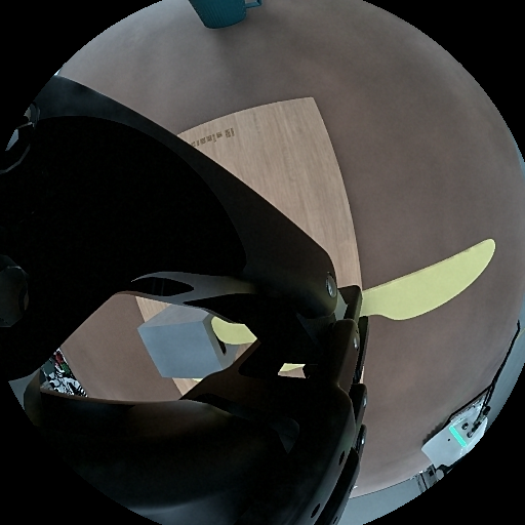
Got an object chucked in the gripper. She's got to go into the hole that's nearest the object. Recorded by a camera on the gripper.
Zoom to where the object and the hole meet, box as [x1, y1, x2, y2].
[160, 270, 270, 380]
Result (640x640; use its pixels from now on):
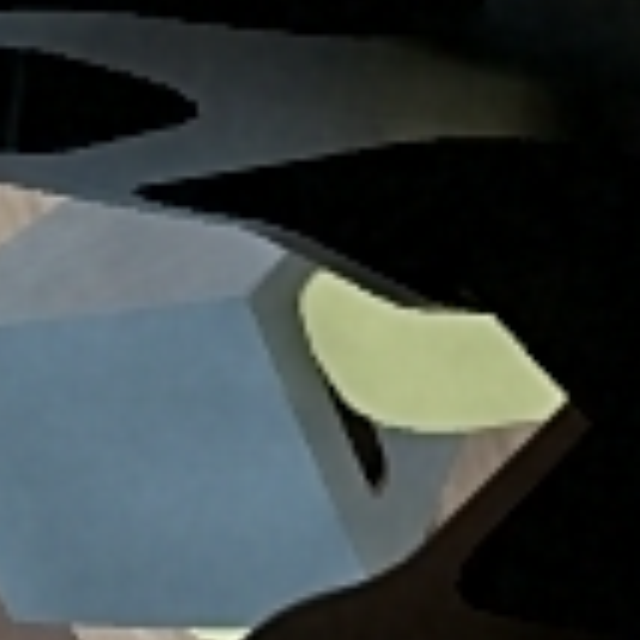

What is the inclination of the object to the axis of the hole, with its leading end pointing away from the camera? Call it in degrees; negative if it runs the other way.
16

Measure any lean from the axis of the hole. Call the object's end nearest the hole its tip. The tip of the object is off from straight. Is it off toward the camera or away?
away

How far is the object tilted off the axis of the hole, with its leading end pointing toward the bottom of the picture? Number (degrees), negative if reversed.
-1

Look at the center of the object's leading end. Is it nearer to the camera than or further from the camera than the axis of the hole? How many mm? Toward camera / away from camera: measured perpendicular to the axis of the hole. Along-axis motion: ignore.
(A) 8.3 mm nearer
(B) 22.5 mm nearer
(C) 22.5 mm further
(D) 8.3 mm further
A
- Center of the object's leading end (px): x=320, y=353
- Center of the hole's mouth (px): x=344, y=391
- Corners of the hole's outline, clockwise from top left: x=318, y=284, x=387, y=462, x=372, y=493, x=297, y=310
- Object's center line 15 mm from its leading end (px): x=425, y=340
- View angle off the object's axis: 48°
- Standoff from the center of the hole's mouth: 1.7 mm
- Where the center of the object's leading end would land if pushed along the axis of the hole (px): x=307, y=355
